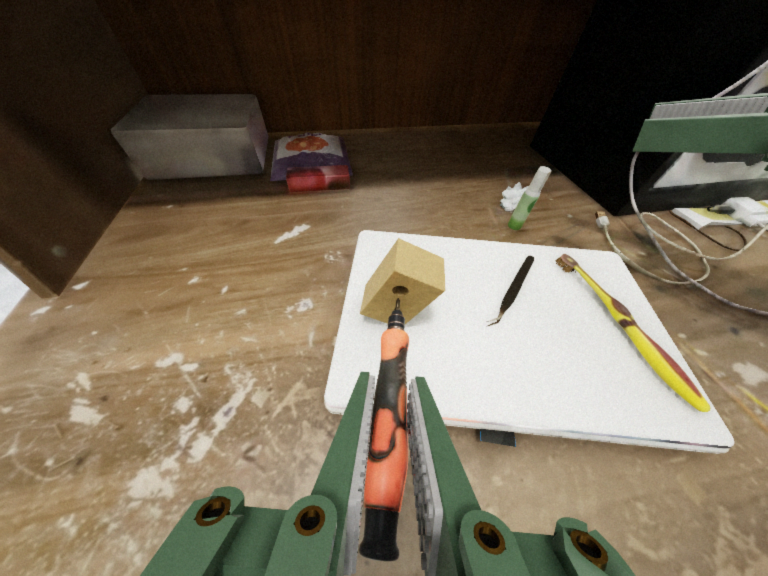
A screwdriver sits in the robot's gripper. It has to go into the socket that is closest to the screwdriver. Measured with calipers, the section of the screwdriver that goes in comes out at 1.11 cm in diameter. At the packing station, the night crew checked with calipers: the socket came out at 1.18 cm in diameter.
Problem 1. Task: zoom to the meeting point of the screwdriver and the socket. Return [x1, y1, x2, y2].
[350, 270, 450, 370]
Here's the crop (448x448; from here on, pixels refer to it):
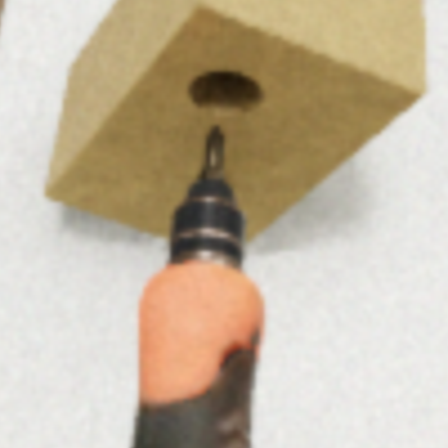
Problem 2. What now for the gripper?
Tilt the screwdriver's rear end 5° away from the camera, pivoting on its leading end. Move the screwdriver 1.1 mm right and 4.3 mm towards the camera. Then push it straight in.
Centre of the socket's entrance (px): (225, 94)
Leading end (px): (216, 126)
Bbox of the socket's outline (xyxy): [189, 70, 263, 115]
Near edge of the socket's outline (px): (228, 71)
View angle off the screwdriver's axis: 50°
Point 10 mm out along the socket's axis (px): (221, 145)
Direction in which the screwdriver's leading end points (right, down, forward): [0.10, -0.74, 0.67]
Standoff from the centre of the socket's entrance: 3.4 mm
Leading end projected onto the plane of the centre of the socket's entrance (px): (217, 109)
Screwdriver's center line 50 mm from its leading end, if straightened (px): (186, 429)
